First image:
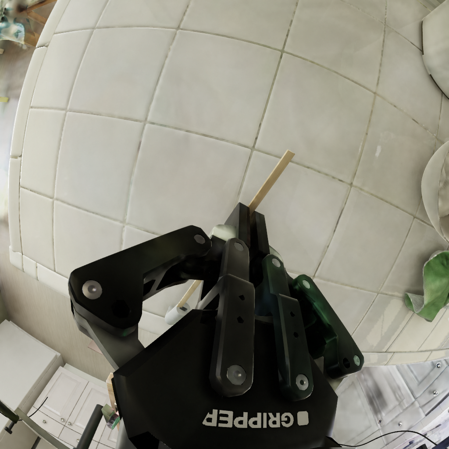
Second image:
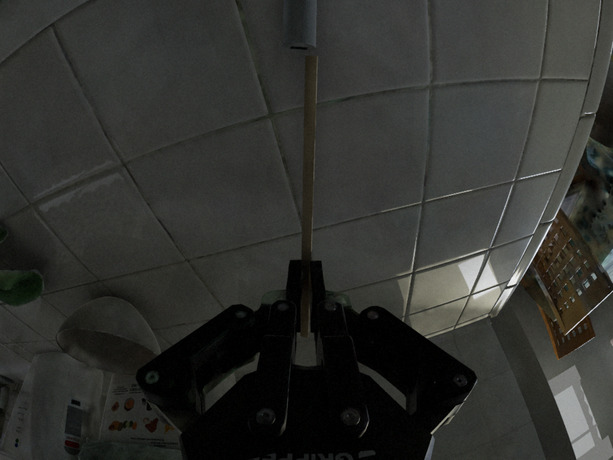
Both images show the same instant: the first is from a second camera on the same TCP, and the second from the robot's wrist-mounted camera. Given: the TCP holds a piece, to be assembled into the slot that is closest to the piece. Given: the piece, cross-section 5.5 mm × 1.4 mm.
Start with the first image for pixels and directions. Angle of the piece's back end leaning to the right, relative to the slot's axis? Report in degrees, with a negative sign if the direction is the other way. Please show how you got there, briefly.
Leading end at (179, 306)
50 mm back along its center line: (199, 279)
If it were straight, that would be at (197, 290)
The difference has a component of 2.0 px to the right
At about 1.19 px/mm, that's 2.0 / 1.19 = 1.7 mm
Its back end leans asin(1.7 / 50) = 2° that way, so its leading end points to the left
So: 2
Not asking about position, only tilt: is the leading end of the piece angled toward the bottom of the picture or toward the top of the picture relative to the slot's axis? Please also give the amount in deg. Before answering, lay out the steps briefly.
Leading end at (179, 306)
50 mm back along its center line: (199, 279)
If it were straight, that would be at (197, 290)
The difference has a component of 12.0 px toward the top of the picture
At about 1.13 px/mm, that's 12.0 / 1.13 = 10.6 mm
Its back end leans asin(10.6 / 50) = 12° that way, so its leading end points toward the bottom of the picture
So: down, 12 degrees
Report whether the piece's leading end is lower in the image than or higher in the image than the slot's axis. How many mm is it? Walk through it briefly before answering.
Leading end at (179, 306), slot at (183, 308)
Gap along the axis ≈ 3.8 mm
Pushed straight in, it lands at (178, 307)
Its miss has a component of 0.1 px toward the top of the picture
Scale that way ≈ 0.95 px/mm
Offset = 0.1 / 0.95 = 0.1 mm
So: higher, 0.1 mm
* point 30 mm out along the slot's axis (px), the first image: (193, 300)
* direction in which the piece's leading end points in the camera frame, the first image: [-0.47, 0.70, 0.53]
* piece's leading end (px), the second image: (311, 55)
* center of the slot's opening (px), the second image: (298, 48)
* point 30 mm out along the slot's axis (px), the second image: (297, 111)
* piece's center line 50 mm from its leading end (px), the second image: (308, 160)
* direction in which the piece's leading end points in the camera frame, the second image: [0.02, -0.88, -0.47]
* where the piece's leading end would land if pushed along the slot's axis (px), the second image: (311, 47)
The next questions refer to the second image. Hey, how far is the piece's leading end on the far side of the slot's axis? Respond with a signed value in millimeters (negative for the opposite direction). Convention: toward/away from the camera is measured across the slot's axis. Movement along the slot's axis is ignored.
-0.8
